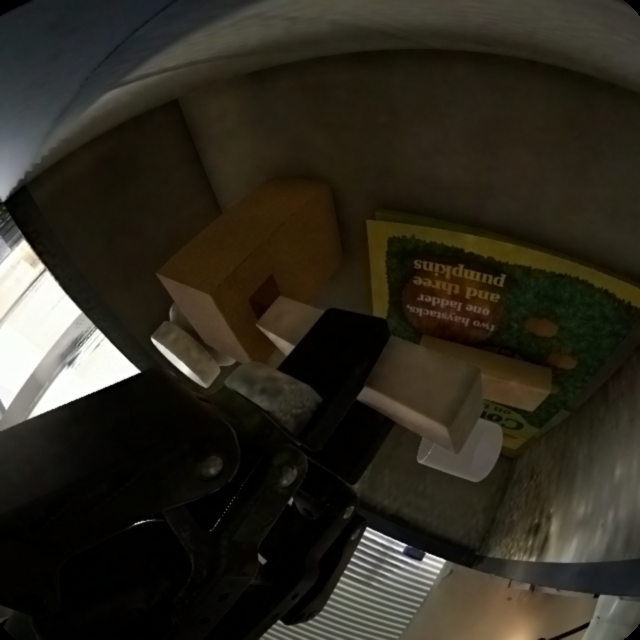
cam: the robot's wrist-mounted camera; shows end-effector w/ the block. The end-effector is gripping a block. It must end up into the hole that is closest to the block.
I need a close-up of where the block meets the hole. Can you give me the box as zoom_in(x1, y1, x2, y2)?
zoom_in(170, 190, 540, 560)
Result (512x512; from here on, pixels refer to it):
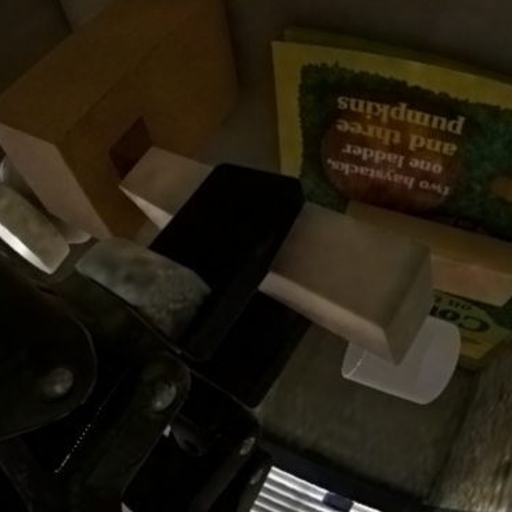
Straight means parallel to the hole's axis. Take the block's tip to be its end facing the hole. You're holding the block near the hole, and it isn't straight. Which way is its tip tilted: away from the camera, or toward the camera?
away
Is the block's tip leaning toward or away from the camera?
It's leaning away from the camera.
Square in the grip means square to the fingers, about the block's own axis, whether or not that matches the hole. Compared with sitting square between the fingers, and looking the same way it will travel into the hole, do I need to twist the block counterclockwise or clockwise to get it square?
clockwise
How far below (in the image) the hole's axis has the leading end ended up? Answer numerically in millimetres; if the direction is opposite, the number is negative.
+5.8
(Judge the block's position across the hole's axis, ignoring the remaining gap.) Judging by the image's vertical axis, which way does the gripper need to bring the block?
Up
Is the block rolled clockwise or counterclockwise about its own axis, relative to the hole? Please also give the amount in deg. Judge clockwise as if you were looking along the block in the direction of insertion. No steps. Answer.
counterclockwise, 8°
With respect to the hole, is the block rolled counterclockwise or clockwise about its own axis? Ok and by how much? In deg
counterclockwise, 8°
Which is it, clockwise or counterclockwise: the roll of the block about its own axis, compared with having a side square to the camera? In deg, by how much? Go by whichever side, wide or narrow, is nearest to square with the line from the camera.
clockwise, 17°
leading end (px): [158, 191]
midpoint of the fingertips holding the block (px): [284, 224]
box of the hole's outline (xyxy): [107, 114, 163, 207]
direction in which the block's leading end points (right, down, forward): [-0.65, -0.26, 0.71]
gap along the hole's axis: 10.7 mm
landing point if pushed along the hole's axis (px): [130, 180]
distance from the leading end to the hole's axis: 5.8 mm
